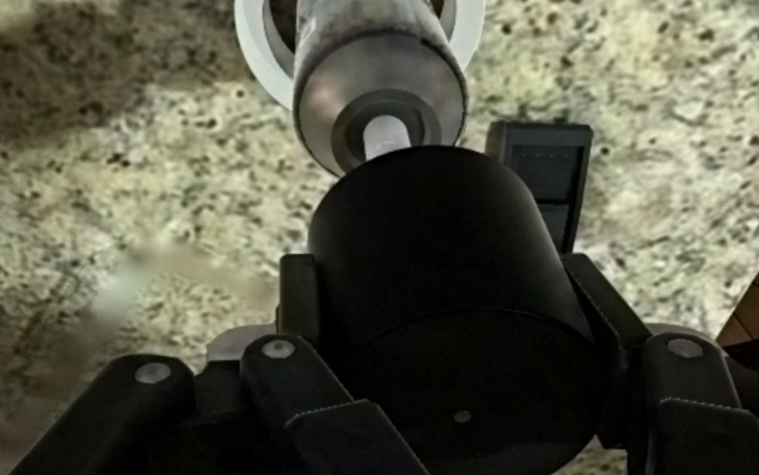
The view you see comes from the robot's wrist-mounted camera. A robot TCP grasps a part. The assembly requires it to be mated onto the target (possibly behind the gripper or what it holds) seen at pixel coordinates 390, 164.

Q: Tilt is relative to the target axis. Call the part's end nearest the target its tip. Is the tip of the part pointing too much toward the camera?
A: Yes

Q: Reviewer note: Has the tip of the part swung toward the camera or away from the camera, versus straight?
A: The tip has swung 6° toward the camera.

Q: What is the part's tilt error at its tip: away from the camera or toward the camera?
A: The tip is off by 6° toward the camera.

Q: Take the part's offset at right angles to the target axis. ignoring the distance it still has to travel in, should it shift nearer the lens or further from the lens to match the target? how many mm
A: nearer the lens, 3 mm

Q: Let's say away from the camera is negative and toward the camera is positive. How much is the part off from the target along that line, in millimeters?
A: -3 mm

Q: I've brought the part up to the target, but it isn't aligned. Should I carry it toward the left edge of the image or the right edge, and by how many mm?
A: The left edge, 4 mm

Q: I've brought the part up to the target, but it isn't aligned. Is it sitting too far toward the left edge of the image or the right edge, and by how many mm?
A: The right edge, 4 mm

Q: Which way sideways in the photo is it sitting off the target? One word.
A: right
